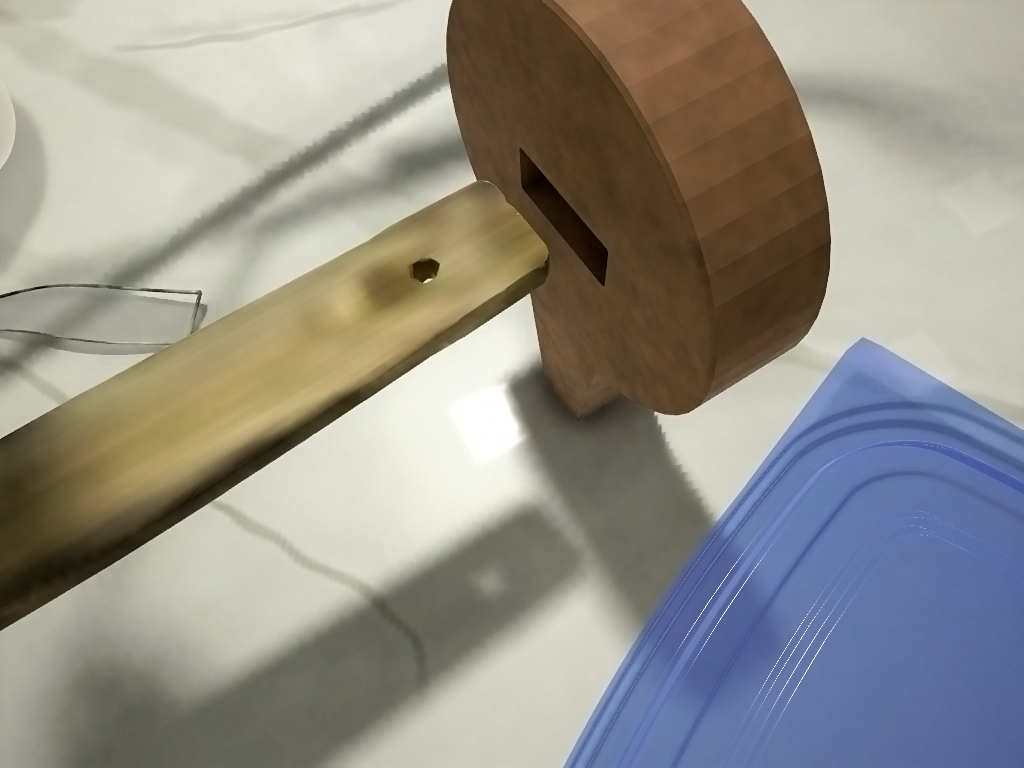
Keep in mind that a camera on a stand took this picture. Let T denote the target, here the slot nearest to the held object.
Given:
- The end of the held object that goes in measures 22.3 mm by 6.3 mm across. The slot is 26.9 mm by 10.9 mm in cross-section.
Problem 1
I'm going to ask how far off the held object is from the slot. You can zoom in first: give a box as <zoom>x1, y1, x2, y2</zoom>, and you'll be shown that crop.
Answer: <zoom>150, 0, 730, 580</zoom>
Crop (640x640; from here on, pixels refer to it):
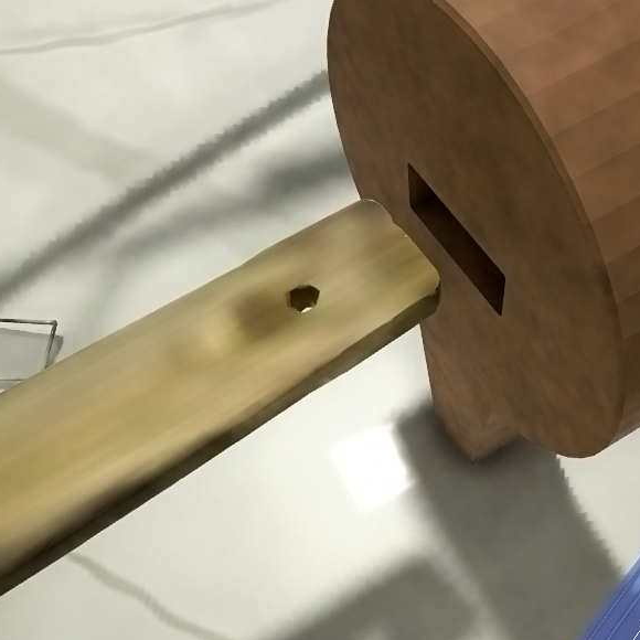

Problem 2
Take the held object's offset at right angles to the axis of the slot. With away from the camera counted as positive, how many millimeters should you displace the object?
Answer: -1 mm

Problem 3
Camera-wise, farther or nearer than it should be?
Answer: Farther

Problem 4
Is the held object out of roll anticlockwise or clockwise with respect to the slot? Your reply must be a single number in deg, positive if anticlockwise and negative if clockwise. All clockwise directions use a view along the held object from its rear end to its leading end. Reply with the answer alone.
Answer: 0.0

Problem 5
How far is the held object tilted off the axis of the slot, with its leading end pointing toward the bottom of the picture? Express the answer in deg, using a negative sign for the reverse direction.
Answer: -0.6

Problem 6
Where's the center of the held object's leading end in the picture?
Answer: (412, 248)

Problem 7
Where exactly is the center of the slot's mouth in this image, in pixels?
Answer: (454, 239)

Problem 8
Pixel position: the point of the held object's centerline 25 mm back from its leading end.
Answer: (272, 324)

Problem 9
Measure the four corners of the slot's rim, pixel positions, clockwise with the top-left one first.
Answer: (407, 160), (505, 276), (501, 318), (409, 206)

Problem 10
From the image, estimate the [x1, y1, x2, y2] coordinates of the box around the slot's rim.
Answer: [407, 160, 505, 318]

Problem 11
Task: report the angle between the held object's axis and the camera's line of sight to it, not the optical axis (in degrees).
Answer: 73.7°

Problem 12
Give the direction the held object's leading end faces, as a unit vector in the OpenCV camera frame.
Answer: [0.85, -0.50, 0.17]

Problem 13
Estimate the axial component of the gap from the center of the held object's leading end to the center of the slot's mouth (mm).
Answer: 7 mm

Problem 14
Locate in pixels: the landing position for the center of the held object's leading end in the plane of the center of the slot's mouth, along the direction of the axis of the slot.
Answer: (447, 229)
